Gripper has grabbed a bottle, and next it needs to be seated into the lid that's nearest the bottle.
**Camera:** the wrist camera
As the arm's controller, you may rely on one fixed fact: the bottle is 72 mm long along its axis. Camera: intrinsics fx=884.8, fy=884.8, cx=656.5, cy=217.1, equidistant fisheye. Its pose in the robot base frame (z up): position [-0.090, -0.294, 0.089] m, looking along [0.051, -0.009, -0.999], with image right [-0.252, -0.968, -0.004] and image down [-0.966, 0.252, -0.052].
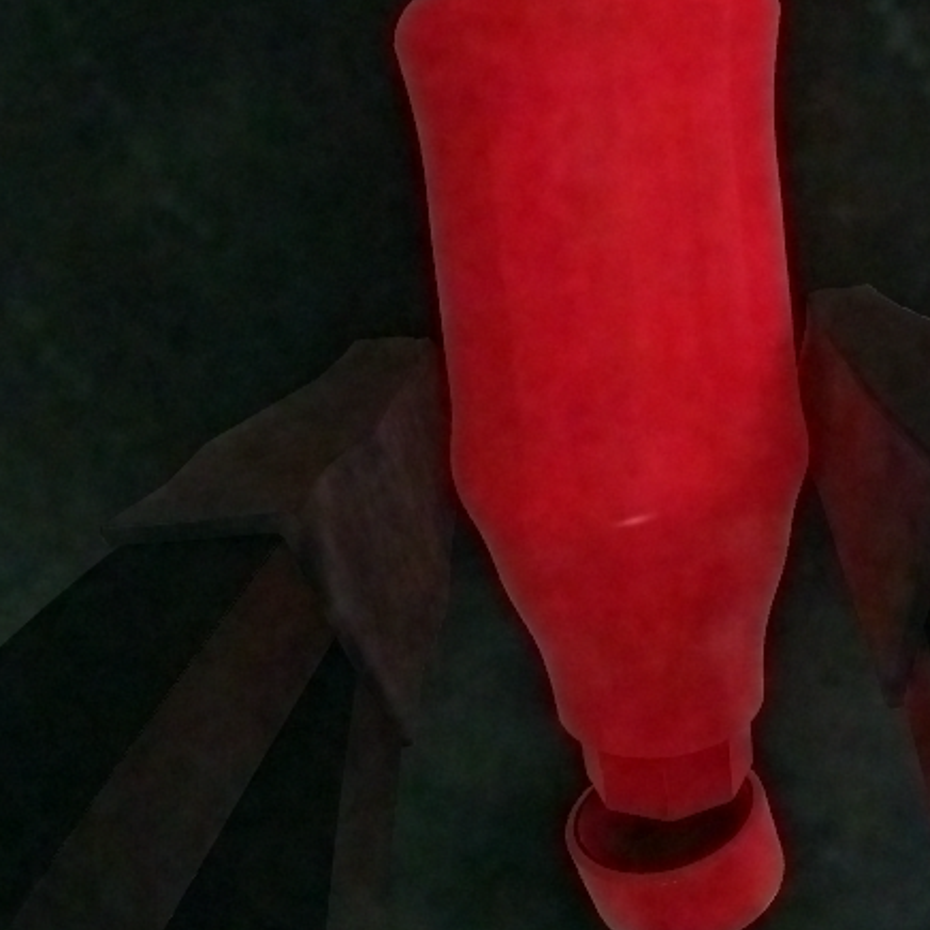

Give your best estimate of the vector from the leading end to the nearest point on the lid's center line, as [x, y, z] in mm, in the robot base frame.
[0.0, 2.1, -0.2]
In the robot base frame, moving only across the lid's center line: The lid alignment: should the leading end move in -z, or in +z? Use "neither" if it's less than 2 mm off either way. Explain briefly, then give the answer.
Move right ≈ -2.0 mm, along [0.02, -0.98, -0.18]
Move away from the camera ≈ 0.5 mm, along [0.12, 0.18, -0.98]
z: -2.0 × -0.18 + 0.5 × -0.98 = -0.1 mm
Final answer: neither
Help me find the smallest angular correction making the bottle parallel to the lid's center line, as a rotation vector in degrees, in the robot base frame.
[-1, 0, 9]
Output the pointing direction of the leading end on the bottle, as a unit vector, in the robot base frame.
[-0.98, 0.16, -0.12]
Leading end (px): (669, 769)
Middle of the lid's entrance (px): (662, 809)
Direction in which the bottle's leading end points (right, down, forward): [0.10, 0.99, 0.06]
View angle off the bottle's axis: 51°
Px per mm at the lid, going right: 10.1
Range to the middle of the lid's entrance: 9.4 cm
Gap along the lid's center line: 5.2 mm
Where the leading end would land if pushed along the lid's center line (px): (682, 806)
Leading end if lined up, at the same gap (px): (648, 772)
